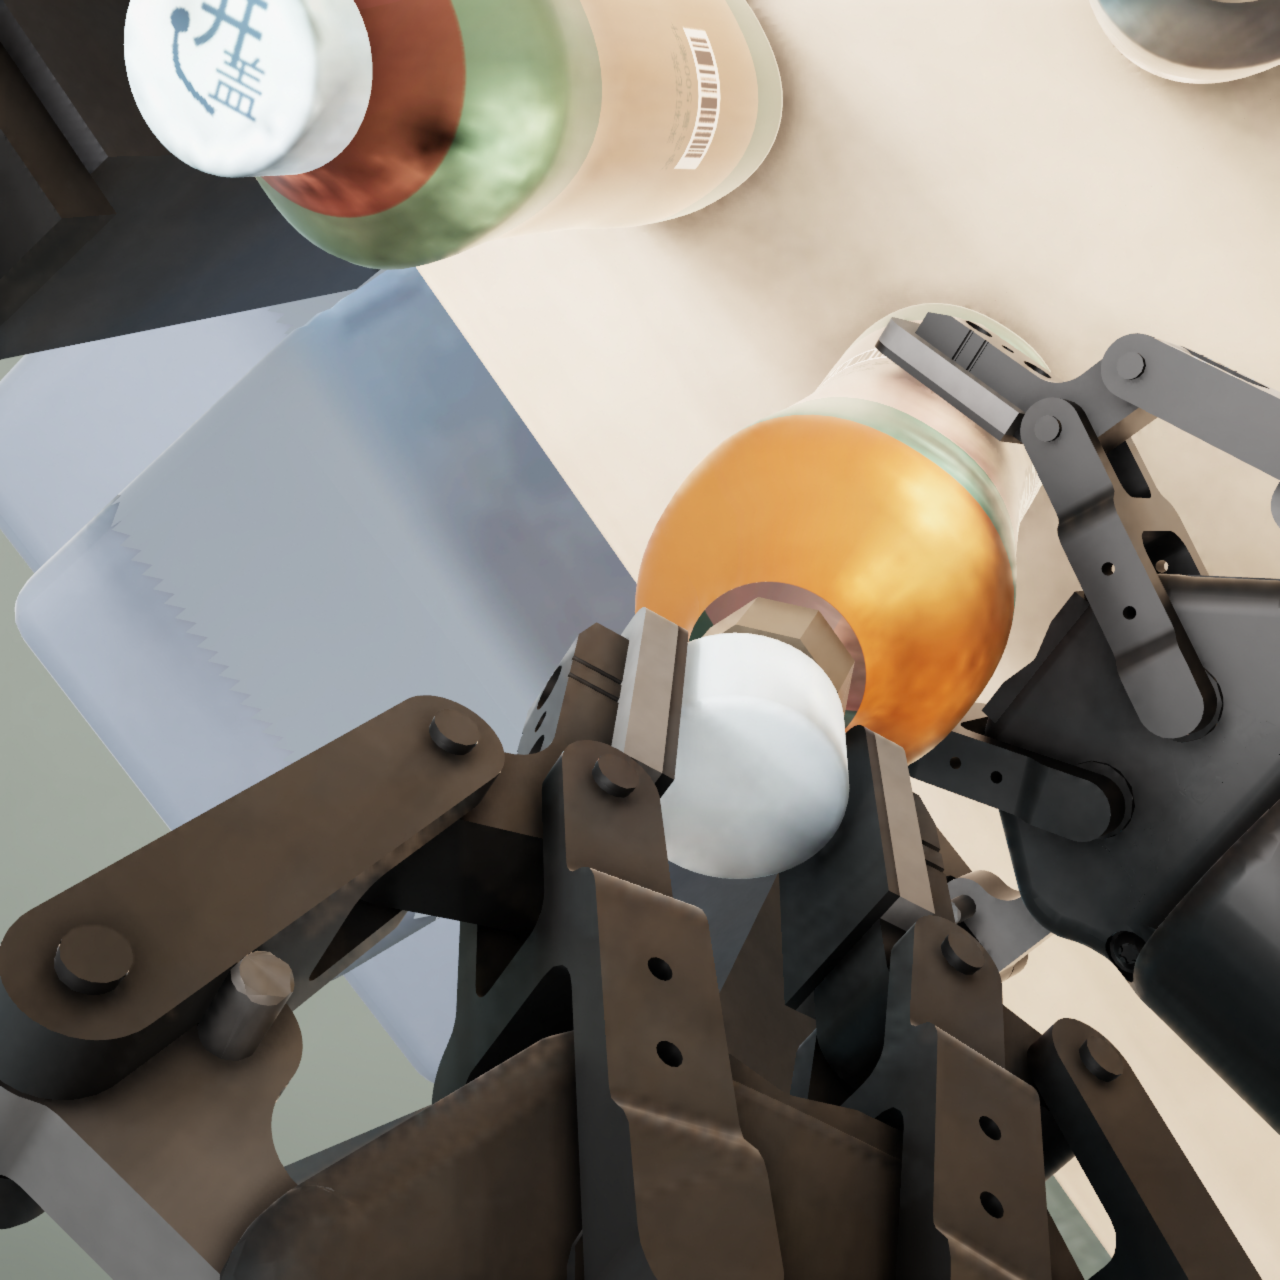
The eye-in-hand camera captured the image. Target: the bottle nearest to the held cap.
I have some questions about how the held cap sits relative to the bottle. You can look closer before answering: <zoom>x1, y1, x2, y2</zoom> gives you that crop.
<zoom>560, 550, 920, 910</zoom>
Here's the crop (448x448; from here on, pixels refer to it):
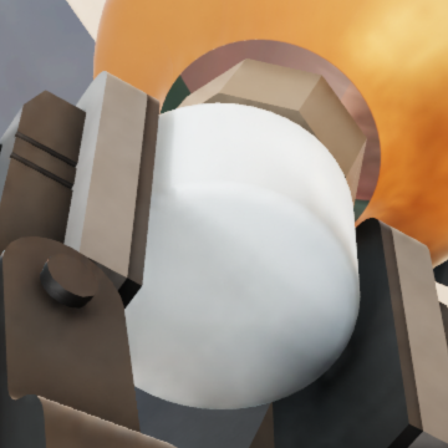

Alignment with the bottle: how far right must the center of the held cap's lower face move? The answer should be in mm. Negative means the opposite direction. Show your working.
Leading end at [220, 211], bottle at [243, 192]
Gap along the axis ≈ 6.7 mm
Pushed straight on, it lands at [235, 190]
Its miss has a component of 8.2 px left
Scale that way ≈ 8.47 px/mm
Offset = 8.2 / 8.47 = 1.0 mm
Final answer: +1.0

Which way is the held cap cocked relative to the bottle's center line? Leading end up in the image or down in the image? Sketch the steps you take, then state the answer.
Leading end at [220, 211]
10 mm back along its center line: [218, 264]
If it were straight, that would be at [196, 247]
The difference has a component of 16.5 px down in the image
At about 8.49 px/mm, that's 16.5 / 8.49 = 1.9 mm
Its tail end leans asin(1.9 / 10) = 11° that way, so its leading end points up in the image
Final answer: Up

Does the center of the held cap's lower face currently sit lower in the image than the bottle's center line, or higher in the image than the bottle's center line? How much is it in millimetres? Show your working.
Leading end at [220, 211], bottle at [243, 192]
Gap along the axis ≈ 6.7 mm
Pushed straight on, it lands at [235, 190]
Its miss has a component of 0.8 px up in the image
Scale that way ≈ 7.99 px/mm
Offset = 0.8 / 7.99 = 0.1 mm
Final answer: Higher, 0.1 mm
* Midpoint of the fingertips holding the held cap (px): [217, 249]
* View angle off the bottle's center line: 26°
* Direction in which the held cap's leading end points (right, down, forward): [0.08, -0.52, 0.85]
